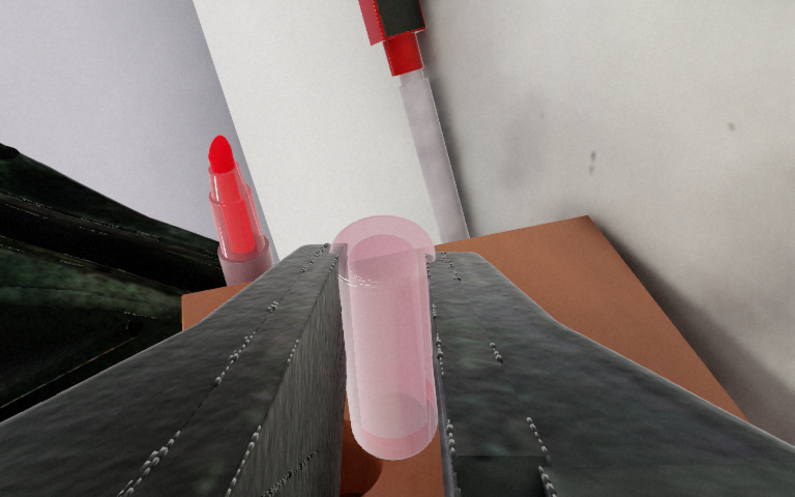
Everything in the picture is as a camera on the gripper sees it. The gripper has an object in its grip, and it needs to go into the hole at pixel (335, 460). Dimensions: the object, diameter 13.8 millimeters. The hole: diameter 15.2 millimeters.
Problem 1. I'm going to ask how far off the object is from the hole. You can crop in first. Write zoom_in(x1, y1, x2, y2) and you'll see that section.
zoom_in(220, 117, 600, 497)
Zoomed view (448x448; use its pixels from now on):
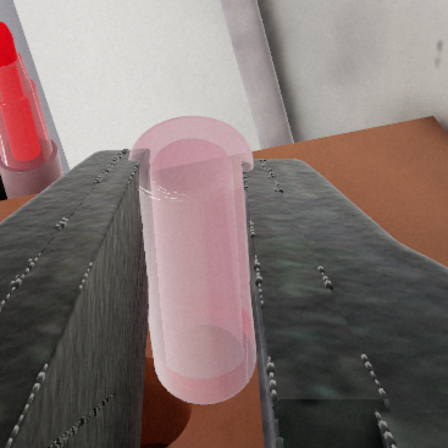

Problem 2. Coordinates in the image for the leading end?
(205, 358)

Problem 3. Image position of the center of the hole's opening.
(136, 404)

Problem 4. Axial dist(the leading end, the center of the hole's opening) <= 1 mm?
No

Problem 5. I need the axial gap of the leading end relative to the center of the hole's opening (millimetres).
3.6

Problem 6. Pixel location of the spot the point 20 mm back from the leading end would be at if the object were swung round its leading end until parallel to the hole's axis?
(198, 258)

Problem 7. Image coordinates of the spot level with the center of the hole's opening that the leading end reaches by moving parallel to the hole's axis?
(206, 373)

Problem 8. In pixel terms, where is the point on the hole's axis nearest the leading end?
(133, 389)

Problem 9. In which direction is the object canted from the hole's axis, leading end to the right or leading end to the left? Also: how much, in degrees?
0°

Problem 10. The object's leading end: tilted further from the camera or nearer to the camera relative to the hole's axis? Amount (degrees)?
4° further

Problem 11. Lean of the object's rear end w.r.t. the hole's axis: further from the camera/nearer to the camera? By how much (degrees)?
4° nearer

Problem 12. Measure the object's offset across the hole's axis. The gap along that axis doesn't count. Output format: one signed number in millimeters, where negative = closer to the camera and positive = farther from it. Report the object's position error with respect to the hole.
3.2

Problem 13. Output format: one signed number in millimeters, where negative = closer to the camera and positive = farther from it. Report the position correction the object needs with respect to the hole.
-3.2
